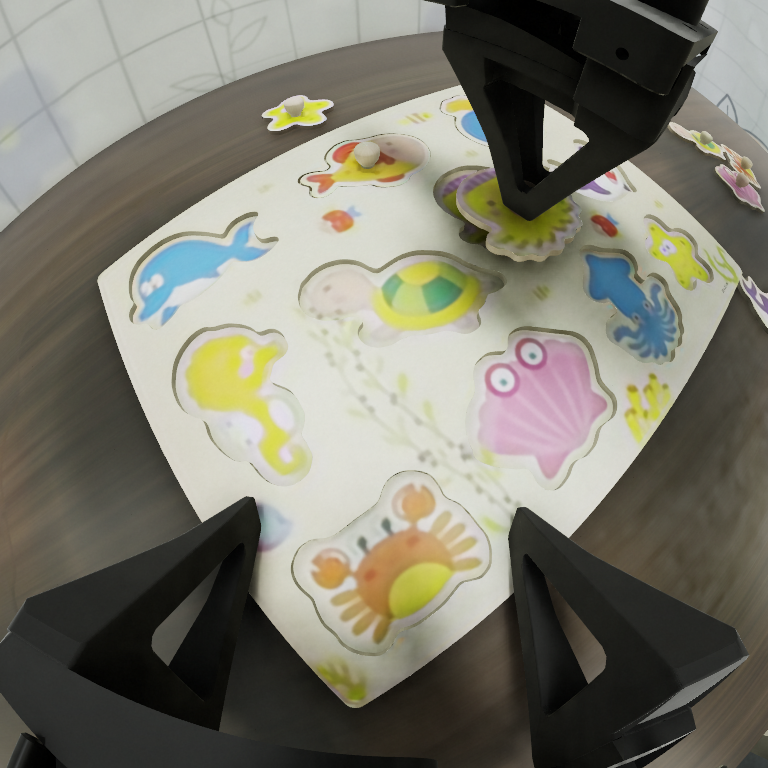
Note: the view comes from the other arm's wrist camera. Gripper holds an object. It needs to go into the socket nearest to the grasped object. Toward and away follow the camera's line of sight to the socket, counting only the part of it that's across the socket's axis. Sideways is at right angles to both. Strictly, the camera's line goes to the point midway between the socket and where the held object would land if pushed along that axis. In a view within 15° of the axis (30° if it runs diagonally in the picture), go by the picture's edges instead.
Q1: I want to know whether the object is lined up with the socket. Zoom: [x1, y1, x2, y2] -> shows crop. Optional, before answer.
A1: [340, 100, 640, 400]
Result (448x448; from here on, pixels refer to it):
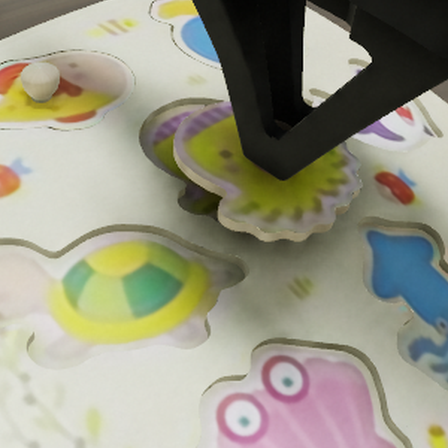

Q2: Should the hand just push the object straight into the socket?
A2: Not yet. Swing the object's top 4 degrees right, pivoting on its bottom. Shift the object 12 mm left and 9 mm farther from the camera. Then push it straight in.
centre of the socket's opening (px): x=232, y=155
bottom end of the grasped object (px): x=269, y=167
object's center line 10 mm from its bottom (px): x=276, y=143
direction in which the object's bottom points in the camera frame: [0.08, 0.37, 0.92]
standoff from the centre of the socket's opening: 8 mm
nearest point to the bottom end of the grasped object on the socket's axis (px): x=237, y=137
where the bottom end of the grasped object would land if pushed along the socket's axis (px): x=263, y=185
